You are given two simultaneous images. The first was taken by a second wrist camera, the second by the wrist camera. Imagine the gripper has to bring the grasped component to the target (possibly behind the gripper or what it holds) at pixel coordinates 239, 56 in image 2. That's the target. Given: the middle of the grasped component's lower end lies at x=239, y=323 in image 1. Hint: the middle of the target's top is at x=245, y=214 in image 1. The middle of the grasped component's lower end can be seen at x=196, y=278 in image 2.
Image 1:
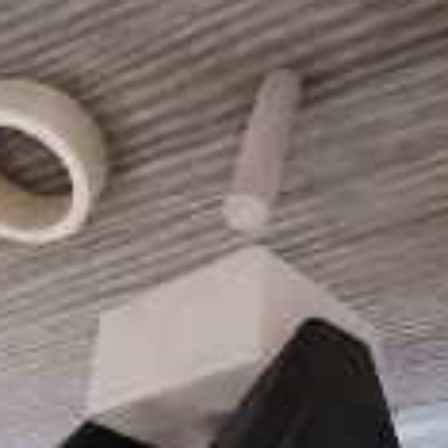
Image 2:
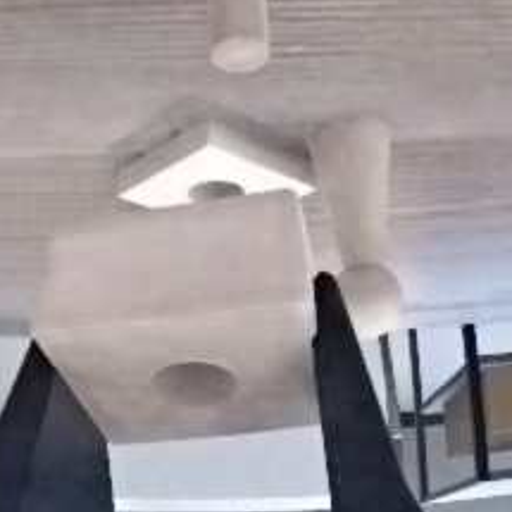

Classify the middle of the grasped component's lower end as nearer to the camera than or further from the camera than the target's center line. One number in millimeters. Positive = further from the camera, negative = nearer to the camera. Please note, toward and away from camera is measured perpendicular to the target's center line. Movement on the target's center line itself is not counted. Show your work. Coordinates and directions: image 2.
Image 2: leading end at x=196, y=278, target at x=239, y=56
Image 1: leading end at x=239, y=323, target at x=245, y=214
Let g be the gap along the axis, d the offset away from image 2's camera, and s the offset to the right in image 2
s ≈ -6.5 mm
In image 2 it looks 27.5 mm out along the axis: 0.82 g + 0.58 d + 0.02 s = 27.5
In image 1 it looks 15.3 mm out along the axis: 0.62 g - 0.6 d + 0.5 s = 15.3
Solving: g = 32.1 mm, d = 2.3 mm
Final answer: 2.3
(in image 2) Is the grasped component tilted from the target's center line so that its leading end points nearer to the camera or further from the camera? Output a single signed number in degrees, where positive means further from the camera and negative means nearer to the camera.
18
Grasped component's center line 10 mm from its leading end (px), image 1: x=237, y=388
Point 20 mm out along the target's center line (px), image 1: x=224, y=288
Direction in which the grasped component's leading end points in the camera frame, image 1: [0.06, -0.81, 0.59]
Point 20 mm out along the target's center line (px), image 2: x=245, y=182
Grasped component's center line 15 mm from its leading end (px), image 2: x=194, y=381
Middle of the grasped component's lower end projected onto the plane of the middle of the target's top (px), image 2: x=194, y=68
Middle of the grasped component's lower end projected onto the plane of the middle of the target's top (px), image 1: x=271, y=193
